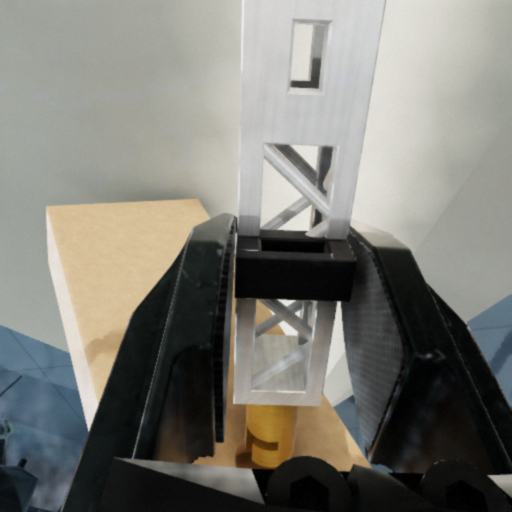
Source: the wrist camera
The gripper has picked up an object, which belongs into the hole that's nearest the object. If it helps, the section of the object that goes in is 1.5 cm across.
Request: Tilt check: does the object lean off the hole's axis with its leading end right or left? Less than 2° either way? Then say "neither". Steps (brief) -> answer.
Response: Leading end at [269, 446]
50 mm back along its center line: [280, 314]
If it were straight, that would be at [330, 347]
The difference has a component of 44.6 px left
At about 3.95 px/mm, that's 44.6 / 3.95 = 11.3 mm
Its rear end leans asin(11.3 / 50) = 13° that way, so its leading end points right
So: Right
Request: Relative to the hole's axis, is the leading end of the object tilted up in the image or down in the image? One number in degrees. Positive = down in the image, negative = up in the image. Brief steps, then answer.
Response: Leading end at [269, 446]
50 mm back along its center line: [280, 314]
If it were straight, that would be at [330, 347]
The difference has a component of 30.0 px up in the image
At about 3.19 px/mm, that's 30.0 / 3.19 = 9.4 mm
Its rear end leans asin(9.4 / 50) = 11° that way, so its leading end points down in the image
So: 11
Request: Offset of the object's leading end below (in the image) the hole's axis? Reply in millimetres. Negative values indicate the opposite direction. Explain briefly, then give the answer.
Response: Leading end at [269, 446], hole at [264, 461]
Gap along the axis ≈ 5.0 mm
Pushed straight in, it lands at [264, 454]
Its miss has a component of 7.0 px up in the image
Scale that way ≈ 3.21 px/mm
Offset = 7.0 / 3.21 = 2.2 mm
So: -2.2
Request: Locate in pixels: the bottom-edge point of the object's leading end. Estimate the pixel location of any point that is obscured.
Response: [270, 469]
